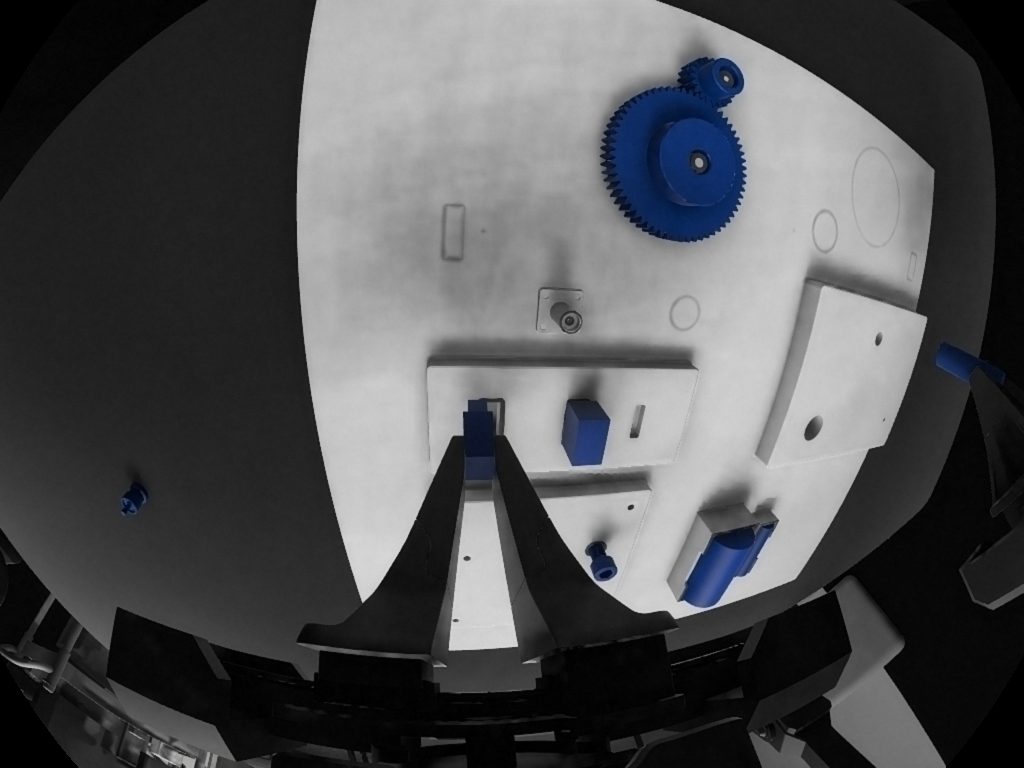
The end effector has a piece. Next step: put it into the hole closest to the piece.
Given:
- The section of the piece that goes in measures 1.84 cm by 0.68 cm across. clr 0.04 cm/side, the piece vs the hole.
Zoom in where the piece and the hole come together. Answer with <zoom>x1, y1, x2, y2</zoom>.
<zoom>410, 340, 560, 490</zoom>
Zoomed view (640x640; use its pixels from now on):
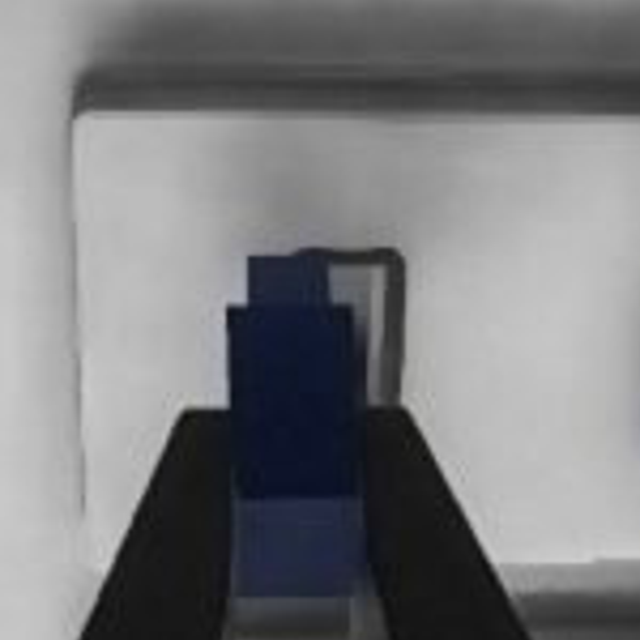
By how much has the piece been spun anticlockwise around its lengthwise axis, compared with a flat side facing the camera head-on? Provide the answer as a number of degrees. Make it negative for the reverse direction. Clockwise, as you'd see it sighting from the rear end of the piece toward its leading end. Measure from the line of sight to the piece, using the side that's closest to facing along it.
-2
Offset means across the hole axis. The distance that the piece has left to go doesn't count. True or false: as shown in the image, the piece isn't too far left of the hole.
False
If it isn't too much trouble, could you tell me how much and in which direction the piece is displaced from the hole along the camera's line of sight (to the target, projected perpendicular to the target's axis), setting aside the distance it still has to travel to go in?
8.4 mm toward the camera
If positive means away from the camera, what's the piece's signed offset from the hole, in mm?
-8.4 mm
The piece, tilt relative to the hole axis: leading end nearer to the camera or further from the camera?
nearer
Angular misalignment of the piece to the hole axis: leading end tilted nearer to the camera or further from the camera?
nearer
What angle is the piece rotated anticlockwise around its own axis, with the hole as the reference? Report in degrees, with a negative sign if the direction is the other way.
2
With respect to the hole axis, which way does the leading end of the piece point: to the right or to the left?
right
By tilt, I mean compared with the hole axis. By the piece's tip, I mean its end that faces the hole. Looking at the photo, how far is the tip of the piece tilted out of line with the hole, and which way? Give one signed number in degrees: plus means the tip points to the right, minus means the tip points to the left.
3°
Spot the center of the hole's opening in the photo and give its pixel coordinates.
[342, 357]
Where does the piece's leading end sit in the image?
[286, 346]
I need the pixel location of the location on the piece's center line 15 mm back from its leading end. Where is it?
[291, 453]
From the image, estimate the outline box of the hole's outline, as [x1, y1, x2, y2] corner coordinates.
[300, 265, 387, 445]
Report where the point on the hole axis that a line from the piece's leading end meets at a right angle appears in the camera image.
[354, 419]
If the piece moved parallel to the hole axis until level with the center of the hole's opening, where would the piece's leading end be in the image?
[279, 287]
